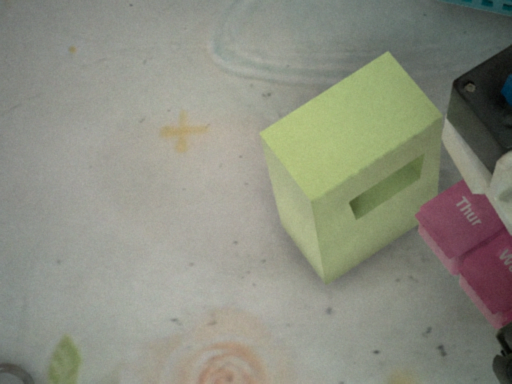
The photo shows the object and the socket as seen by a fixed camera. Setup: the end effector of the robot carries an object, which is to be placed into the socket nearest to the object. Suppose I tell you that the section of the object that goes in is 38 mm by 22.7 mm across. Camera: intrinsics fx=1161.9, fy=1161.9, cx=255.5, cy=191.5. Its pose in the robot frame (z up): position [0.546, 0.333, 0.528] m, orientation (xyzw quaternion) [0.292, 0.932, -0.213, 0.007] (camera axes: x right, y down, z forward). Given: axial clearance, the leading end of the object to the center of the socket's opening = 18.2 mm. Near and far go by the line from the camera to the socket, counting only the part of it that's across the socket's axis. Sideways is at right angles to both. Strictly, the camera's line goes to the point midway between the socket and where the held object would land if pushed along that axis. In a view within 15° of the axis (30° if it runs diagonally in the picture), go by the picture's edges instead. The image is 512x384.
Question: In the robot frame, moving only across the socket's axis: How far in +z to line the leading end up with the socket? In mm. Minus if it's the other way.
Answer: +2.3

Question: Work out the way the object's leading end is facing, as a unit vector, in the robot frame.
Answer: [0.00, -1.00, -0.02]

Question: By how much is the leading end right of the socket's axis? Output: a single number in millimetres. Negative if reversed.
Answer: +17.2

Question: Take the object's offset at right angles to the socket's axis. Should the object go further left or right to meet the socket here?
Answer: left

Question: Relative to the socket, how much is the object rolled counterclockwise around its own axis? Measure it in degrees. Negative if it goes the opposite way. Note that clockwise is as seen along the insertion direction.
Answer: -1

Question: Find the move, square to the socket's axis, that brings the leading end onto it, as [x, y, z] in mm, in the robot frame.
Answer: [18.3, 0.0, 2.3]

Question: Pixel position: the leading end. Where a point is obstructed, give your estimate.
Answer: (447, 198)

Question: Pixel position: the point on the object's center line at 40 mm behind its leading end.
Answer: (506, 270)

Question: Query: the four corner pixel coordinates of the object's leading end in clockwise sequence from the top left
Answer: (417, 207), (480, 166), (476, 190), (416, 229)

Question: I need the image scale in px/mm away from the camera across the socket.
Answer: 0.8

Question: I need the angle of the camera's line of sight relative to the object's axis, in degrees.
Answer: 71 degrees

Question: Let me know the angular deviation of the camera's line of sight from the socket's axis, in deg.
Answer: 70 degrees

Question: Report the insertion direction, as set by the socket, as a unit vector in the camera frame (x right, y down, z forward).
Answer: [-0.54, -0.74, 0.40]

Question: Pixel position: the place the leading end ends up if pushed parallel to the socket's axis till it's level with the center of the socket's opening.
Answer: (422, 167)
